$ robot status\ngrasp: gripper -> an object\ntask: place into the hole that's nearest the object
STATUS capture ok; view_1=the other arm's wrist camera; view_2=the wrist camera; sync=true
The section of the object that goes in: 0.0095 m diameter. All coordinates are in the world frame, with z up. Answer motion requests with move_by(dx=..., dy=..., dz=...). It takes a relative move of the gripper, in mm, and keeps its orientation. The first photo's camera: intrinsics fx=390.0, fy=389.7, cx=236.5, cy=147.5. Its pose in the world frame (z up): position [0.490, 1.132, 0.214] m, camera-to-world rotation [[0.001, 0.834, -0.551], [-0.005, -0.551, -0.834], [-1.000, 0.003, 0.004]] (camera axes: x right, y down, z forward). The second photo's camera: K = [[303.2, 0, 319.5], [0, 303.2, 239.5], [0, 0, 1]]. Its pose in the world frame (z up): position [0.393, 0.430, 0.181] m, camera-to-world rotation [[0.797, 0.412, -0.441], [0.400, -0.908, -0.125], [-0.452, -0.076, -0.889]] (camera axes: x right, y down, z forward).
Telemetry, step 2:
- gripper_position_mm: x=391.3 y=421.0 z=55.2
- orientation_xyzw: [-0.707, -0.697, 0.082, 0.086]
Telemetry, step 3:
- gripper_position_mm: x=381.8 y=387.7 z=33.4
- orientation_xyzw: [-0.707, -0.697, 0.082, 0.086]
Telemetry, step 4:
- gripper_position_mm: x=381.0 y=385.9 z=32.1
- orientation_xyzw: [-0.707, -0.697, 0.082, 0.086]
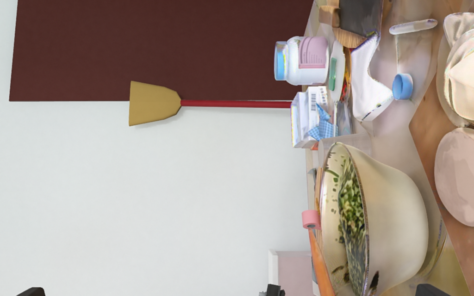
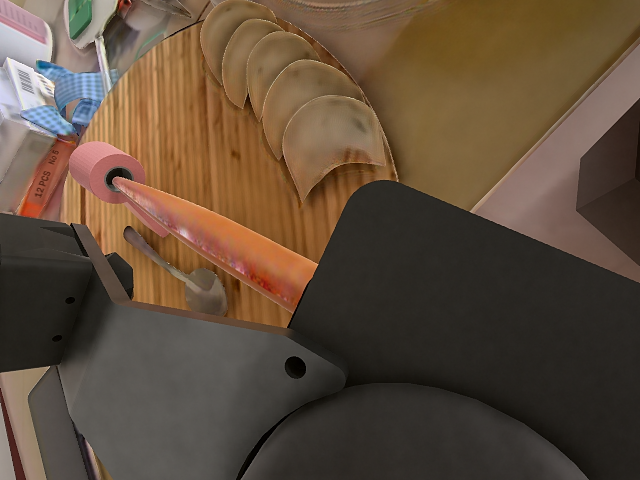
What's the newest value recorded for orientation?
[-0.707, -0.697, 0.082, 0.086]
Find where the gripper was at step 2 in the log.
x=391.3 y=421.0 z=55.2
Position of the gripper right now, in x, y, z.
x=381.0 y=385.9 z=32.1
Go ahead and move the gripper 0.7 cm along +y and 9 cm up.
move_by(dx=0.0, dy=7.0, dz=90.0)
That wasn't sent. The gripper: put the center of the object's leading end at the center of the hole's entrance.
move_by(dx=-3.1, dy=0.4, dz=-3.9)
